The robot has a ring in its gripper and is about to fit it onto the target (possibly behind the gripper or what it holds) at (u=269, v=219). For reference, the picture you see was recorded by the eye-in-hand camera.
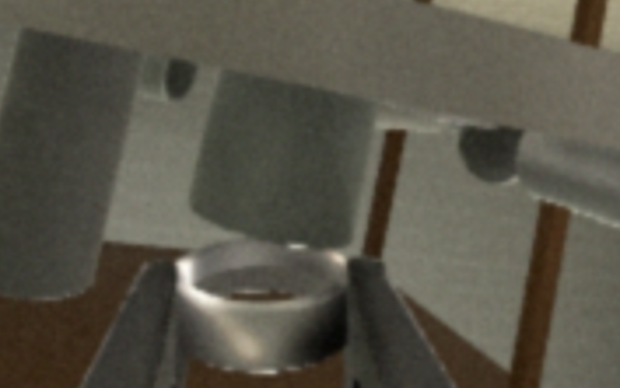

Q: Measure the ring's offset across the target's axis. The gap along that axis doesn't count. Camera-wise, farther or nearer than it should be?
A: Nearer
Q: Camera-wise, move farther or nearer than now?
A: Farther
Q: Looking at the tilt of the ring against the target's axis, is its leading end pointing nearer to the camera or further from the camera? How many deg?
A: Nearer, 4°
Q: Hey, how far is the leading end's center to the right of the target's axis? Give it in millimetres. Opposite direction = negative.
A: 0.4
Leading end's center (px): (261, 268)
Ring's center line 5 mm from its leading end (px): (262, 303)
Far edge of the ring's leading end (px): (267, 236)
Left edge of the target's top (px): (187, 199)
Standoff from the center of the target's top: 5.1 mm
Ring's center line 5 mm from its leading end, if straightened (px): (254, 303)
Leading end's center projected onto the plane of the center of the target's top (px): (269, 232)
